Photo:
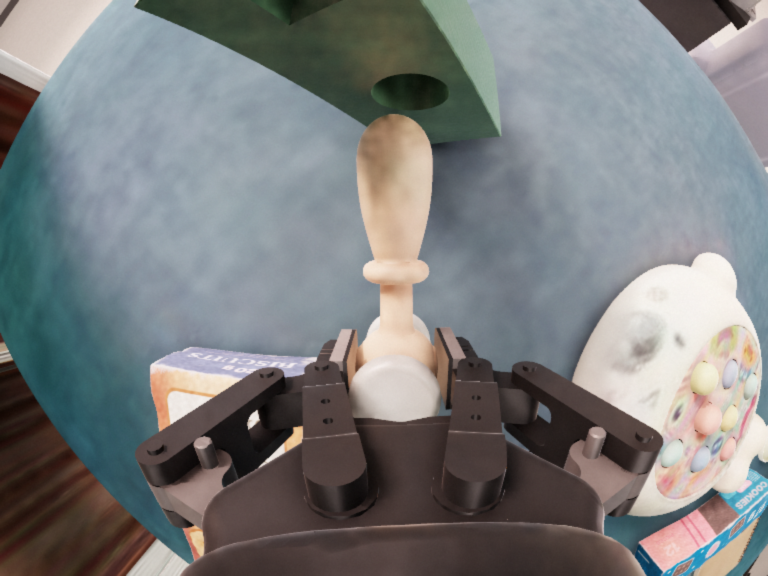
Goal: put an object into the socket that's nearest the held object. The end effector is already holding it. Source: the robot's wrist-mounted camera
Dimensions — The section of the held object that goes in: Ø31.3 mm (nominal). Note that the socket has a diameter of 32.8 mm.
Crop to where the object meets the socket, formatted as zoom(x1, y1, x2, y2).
zoom(200, 0, 670, 470)
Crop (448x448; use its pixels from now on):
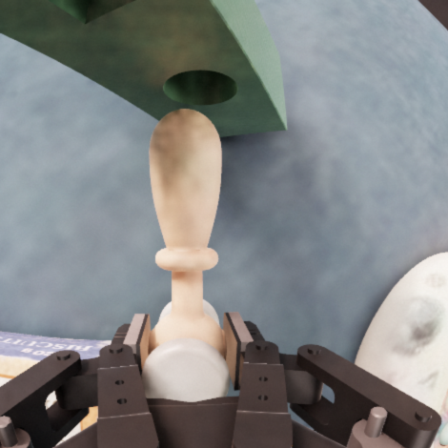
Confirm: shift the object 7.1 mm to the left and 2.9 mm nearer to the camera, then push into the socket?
Not yet. That move goes the wrong way. Tilt the object's rear end 8° nearer to the camera, pivoting on its leading end. Move the object 7.1 mm to the right and 2.9 mm nearer to the camera. Then guide it straight in.
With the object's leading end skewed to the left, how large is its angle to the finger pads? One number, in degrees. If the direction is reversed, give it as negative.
-1
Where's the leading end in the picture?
(184, 110)
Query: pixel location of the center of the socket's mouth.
(200, 89)
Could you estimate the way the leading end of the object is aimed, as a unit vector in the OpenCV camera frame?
[-0.01, -0.98, -0.19]
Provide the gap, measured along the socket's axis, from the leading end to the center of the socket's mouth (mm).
9.4 mm
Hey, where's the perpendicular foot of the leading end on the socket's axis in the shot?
(200, 107)
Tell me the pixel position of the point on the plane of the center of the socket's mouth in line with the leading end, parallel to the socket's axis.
(184, 92)
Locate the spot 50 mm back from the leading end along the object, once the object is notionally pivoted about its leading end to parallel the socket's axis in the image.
(183, 220)
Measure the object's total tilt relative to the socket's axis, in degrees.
8°
